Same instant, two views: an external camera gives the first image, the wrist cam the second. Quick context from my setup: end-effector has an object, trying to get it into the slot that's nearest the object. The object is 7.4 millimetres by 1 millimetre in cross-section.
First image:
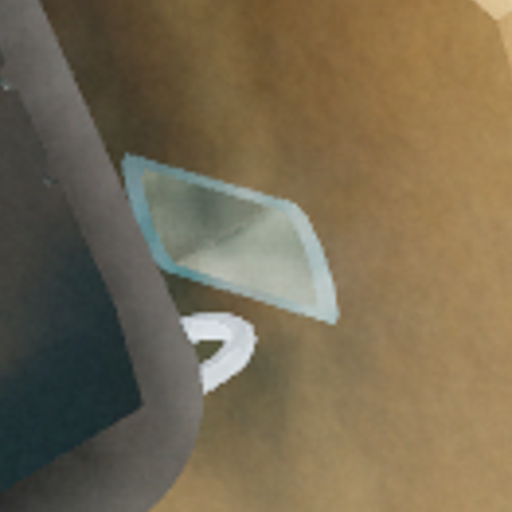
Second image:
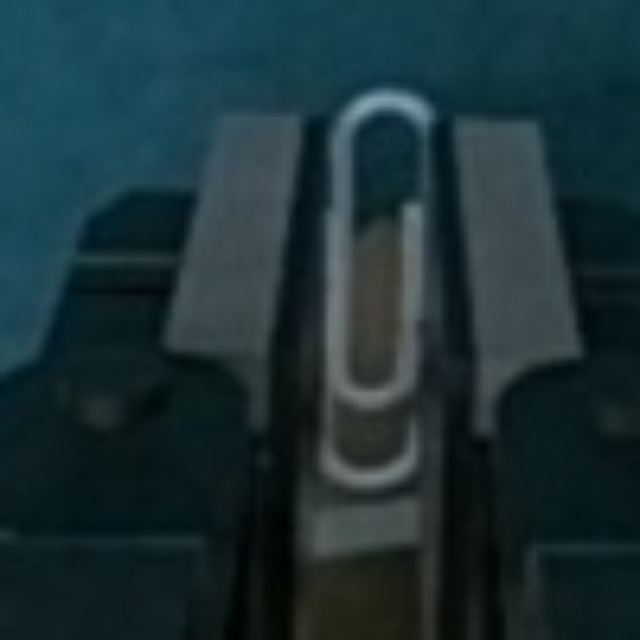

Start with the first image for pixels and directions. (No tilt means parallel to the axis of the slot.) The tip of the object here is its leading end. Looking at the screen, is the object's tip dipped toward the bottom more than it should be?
Yes
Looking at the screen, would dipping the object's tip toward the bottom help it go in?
No
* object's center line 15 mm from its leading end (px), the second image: x=375, y=281
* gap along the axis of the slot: 1 mm
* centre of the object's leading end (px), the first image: x=246, y=324
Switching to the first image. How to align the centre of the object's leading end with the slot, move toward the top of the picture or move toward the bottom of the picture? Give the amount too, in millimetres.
3 mm up
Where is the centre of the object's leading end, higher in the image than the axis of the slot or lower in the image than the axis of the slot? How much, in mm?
3 mm lower
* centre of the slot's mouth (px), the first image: x=228, y=237
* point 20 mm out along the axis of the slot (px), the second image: x=327, y=251
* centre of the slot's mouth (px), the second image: x=380, y=524
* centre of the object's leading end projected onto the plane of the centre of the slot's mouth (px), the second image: x=371, y=496
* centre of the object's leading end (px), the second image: x=369, y=486
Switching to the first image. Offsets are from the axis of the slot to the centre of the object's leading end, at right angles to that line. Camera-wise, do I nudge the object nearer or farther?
nearer
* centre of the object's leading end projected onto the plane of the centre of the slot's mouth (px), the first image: x=261, y=315
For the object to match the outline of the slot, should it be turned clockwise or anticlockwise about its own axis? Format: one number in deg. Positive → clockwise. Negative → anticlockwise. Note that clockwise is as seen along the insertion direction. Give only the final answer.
5
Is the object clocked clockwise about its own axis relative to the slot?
no
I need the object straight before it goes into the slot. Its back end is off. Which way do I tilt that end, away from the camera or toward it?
Toward the camera.
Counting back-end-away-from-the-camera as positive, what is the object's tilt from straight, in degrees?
10 degrees
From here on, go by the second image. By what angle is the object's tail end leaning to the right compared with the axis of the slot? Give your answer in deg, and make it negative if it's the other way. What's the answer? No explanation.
11
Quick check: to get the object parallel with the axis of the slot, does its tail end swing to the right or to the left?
left
